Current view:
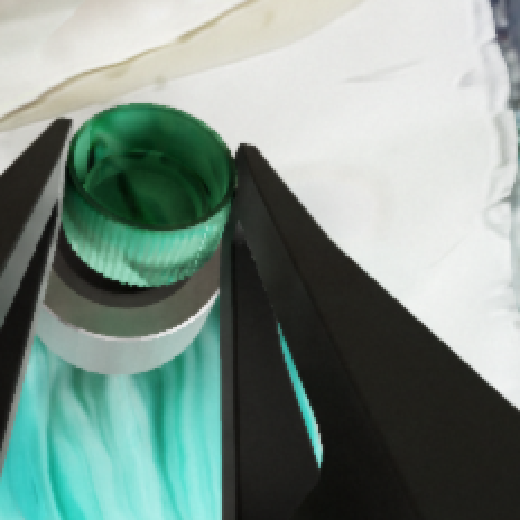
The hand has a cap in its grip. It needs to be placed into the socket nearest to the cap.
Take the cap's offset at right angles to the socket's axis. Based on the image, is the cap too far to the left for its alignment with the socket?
No
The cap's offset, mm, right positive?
3.3 mm
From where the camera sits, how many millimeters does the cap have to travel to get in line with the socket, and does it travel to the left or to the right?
3.3 mm, to the left
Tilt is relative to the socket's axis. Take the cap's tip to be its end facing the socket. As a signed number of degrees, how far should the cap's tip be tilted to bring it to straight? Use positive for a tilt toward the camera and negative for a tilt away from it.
-9°
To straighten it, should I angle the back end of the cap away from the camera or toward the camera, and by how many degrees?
Toward the camera, 9 degrees
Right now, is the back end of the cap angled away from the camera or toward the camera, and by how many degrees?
Away from the camera, 9 degrees
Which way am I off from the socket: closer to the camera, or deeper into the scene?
Closer to the camera.
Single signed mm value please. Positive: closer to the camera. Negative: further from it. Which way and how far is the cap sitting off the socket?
11.9
